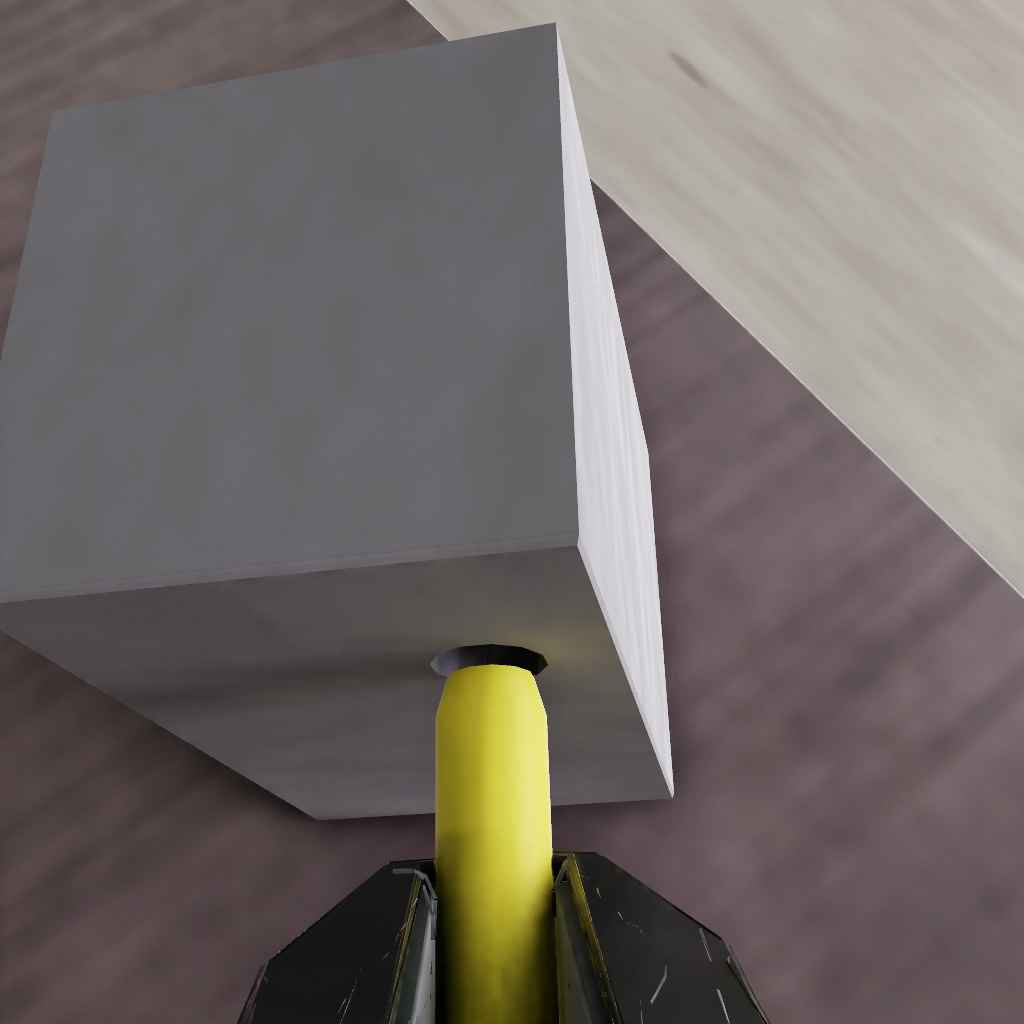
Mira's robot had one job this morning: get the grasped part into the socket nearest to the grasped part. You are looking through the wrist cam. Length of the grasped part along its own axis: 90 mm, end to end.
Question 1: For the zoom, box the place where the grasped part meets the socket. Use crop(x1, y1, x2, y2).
crop(280, 524, 780, 1024)
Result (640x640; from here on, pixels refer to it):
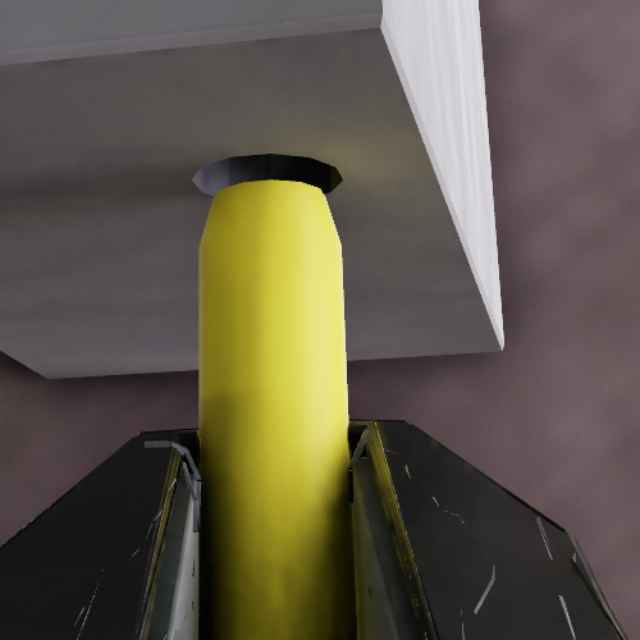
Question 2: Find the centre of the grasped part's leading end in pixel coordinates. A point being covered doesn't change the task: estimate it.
(269,197)
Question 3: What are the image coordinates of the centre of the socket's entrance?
(267,179)
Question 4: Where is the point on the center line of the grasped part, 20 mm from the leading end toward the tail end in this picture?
(276,553)
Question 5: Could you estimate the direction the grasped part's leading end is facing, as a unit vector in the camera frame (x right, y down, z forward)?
[-0.03, -0.90, 0.43]
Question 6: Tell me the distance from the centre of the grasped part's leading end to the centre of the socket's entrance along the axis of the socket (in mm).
2 mm
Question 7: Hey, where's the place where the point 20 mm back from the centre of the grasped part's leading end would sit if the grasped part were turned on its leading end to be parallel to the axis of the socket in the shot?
(272,553)
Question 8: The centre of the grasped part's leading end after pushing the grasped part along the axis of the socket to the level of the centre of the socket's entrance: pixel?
(269,170)
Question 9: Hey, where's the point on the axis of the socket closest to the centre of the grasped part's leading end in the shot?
(267,206)
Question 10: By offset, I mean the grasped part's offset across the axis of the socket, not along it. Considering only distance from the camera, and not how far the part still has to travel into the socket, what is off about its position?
It is too close to the camera
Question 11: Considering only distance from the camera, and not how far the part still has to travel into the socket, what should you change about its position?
Move it farther from the camera
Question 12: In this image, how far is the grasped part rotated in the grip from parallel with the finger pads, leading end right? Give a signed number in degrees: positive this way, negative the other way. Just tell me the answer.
0.2
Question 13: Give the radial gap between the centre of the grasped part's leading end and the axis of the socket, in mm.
2 mm
